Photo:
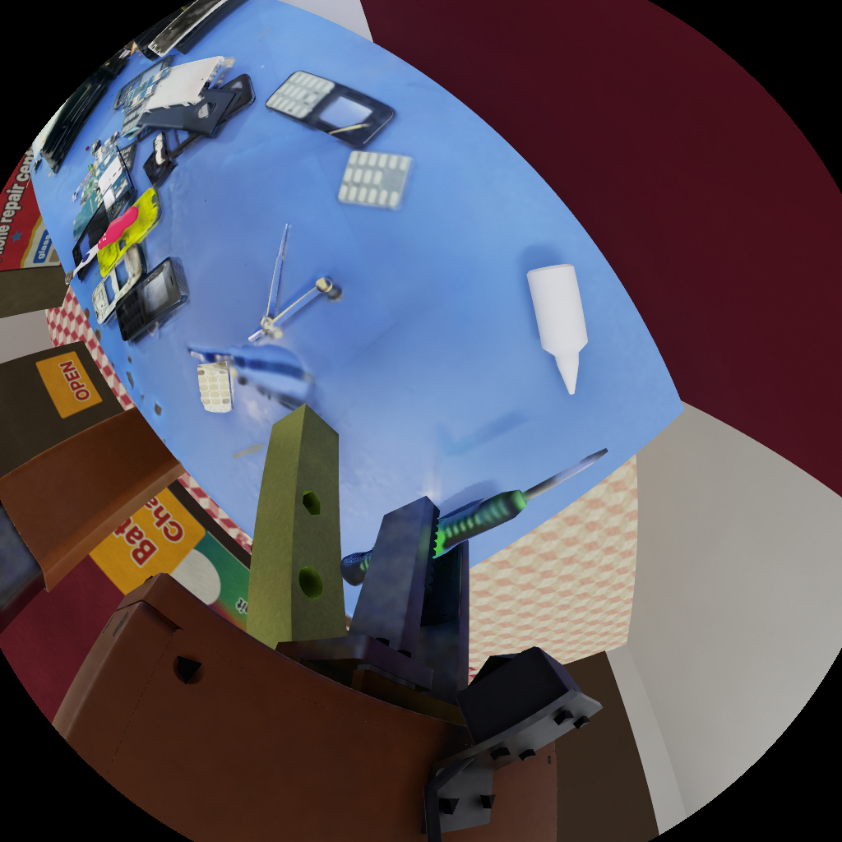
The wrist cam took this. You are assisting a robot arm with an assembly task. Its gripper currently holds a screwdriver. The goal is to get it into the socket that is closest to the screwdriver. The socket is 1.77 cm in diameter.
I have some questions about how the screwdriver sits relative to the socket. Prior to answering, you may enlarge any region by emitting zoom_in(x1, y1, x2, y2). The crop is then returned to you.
zoom_in(280, 540, 390, 650)
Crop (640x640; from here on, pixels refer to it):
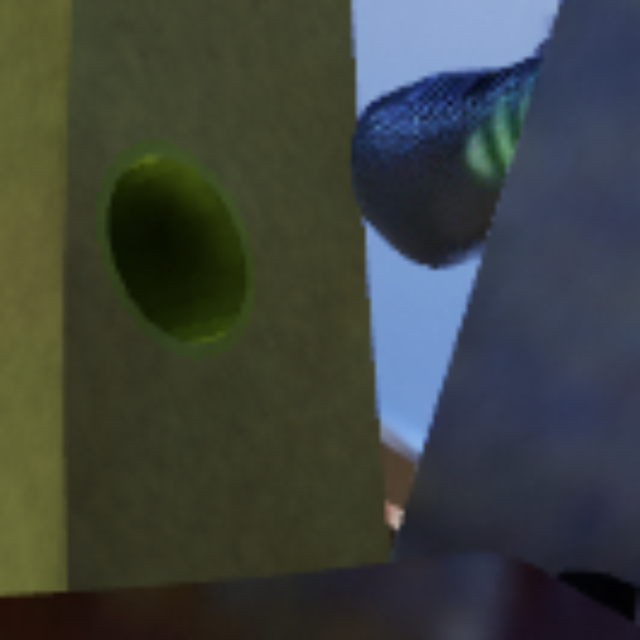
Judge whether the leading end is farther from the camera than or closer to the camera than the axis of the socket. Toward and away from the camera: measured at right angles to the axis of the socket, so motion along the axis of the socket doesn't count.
Farther
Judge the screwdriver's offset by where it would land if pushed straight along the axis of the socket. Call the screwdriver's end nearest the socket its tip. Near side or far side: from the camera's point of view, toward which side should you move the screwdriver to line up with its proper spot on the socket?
Near side
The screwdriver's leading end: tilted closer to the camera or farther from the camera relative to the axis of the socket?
Farther
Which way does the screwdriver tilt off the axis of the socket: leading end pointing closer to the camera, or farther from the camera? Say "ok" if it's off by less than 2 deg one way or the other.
Farther
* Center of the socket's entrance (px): (179, 249)
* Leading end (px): (397, 188)
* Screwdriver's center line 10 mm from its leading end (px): (481, 157)
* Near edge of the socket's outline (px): (115, 267)
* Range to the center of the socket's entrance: 18.2 cm
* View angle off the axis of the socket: 49 deg
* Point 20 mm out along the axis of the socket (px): (346, 197)
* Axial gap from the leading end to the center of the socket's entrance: 23.3 mm
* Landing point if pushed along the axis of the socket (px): (200, 249)
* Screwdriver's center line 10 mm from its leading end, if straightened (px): (490, 157)
